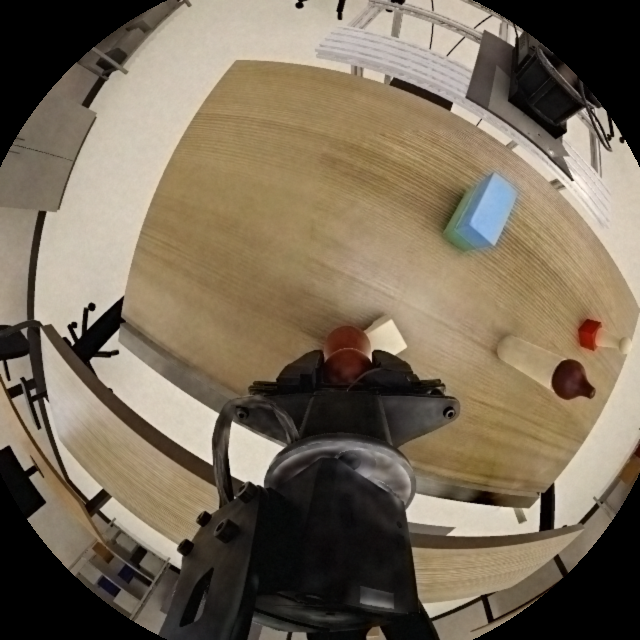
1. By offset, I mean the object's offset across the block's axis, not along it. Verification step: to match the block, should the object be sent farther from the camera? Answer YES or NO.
YES
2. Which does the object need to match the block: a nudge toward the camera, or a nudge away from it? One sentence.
It needs a nudge away from the camera.
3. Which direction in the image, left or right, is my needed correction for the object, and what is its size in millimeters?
Right, 17.5 mm
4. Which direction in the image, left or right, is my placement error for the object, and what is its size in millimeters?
Left, 17.5 mm
